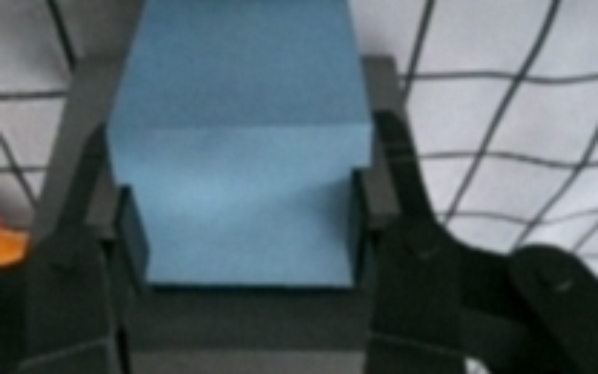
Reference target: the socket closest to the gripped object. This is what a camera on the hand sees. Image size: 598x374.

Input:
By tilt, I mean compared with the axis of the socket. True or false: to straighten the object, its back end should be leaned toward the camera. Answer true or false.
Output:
true
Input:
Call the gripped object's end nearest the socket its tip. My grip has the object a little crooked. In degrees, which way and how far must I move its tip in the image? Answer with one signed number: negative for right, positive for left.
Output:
2°
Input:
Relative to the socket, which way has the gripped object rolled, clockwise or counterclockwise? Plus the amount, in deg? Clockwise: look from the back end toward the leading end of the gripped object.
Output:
1 deg clockwise
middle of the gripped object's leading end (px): (249, 196)
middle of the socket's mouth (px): (250, 199)
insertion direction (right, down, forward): [0.02, 0.66, 0.75]
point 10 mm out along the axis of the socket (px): (250, 178)
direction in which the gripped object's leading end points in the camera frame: [0.06, 0.76, 0.65]
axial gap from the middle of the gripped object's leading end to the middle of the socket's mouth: 6.0 mm
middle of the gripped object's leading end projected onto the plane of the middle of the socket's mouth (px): (249, 208)
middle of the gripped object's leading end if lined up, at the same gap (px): (250, 187)
